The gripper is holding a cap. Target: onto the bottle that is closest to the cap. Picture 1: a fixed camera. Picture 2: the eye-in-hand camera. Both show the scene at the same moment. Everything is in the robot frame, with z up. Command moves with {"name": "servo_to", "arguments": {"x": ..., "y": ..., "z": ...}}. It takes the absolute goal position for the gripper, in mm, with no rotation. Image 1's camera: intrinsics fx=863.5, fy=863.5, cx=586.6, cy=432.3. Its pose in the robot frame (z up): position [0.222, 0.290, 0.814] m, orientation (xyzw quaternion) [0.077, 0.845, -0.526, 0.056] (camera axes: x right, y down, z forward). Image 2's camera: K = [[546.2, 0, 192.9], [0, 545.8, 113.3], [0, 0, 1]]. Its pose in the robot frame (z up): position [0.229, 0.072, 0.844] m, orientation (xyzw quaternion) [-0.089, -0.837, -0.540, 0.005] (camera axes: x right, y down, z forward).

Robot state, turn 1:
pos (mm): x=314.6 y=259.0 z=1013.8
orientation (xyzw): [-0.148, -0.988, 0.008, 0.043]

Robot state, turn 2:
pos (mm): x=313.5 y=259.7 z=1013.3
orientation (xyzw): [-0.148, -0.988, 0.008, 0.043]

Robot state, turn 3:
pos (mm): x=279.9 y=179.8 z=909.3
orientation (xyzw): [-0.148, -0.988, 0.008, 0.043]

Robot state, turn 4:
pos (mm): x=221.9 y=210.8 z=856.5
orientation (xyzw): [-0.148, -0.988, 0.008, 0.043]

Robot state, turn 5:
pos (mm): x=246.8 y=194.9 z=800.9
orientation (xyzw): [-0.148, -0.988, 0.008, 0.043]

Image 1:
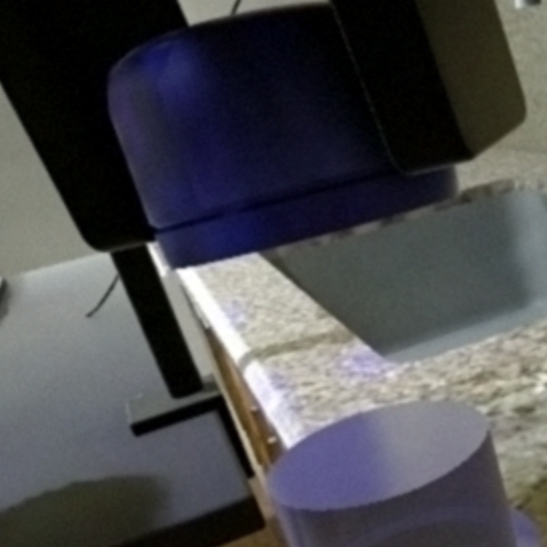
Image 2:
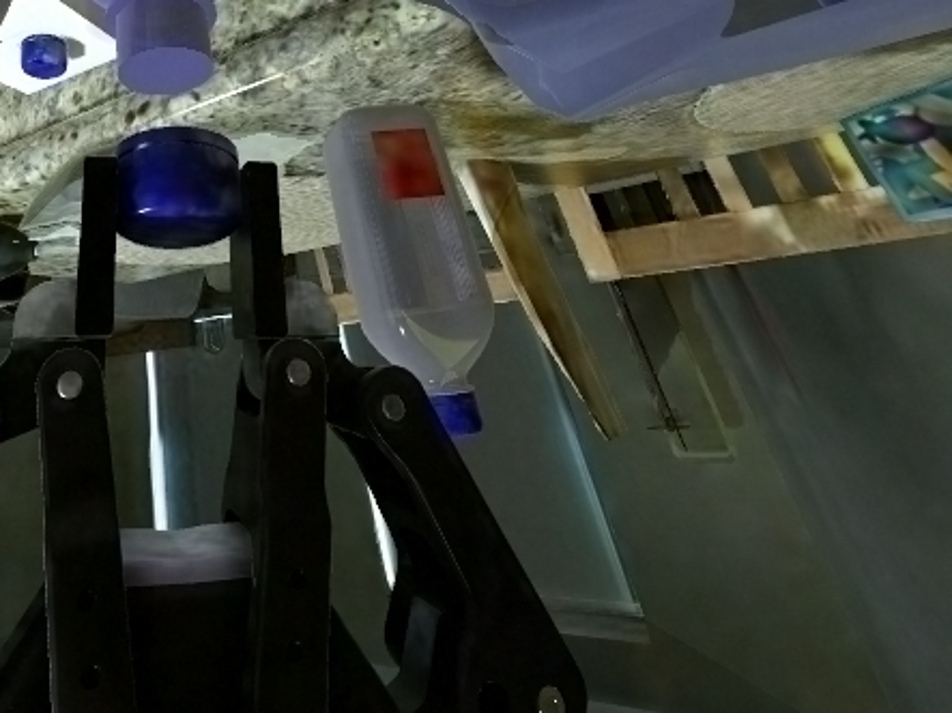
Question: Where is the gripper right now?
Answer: x=246.8 y=194.9 z=800.9
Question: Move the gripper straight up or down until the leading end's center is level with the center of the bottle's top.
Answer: {"name": "servo_to", "arguments": {"x": 246.8, "y": 194.9, "z": 775.8}}
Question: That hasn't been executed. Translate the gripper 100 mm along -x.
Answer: {"name": "servo_to", "arguments": {"x": 146.8, "y": 194.9, "z": 800.9}}
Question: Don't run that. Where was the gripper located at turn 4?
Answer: x=221.9 y=210.8 z=856.5
